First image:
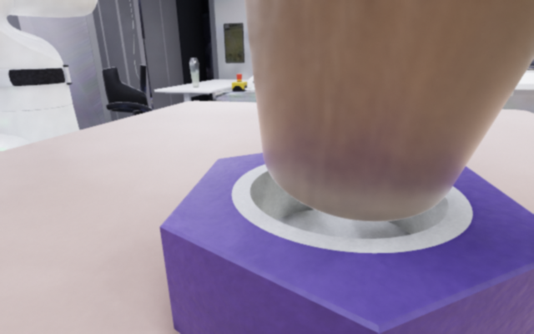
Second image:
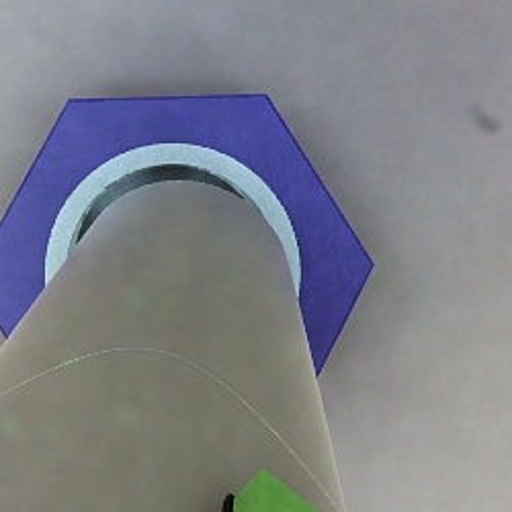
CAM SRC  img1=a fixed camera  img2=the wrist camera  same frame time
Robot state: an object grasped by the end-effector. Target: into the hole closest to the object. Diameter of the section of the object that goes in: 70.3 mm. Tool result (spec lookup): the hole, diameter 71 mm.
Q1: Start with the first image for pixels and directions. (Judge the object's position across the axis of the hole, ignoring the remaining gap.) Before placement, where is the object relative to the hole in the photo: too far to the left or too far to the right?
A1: It's too far to the right.

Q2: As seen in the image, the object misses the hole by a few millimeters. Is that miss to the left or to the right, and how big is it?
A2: To the right, 2.8 mm

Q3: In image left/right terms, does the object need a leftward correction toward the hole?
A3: Yes

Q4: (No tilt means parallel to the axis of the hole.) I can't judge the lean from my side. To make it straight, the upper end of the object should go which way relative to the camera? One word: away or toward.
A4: away

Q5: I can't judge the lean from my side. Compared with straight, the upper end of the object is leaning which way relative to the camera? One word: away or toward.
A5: toward

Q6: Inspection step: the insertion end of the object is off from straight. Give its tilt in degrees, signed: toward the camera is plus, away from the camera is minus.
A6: -20.8°

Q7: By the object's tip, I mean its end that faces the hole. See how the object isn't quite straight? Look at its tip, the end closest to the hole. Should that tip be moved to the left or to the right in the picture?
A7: Right

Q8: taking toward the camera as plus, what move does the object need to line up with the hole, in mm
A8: +1.3 mm
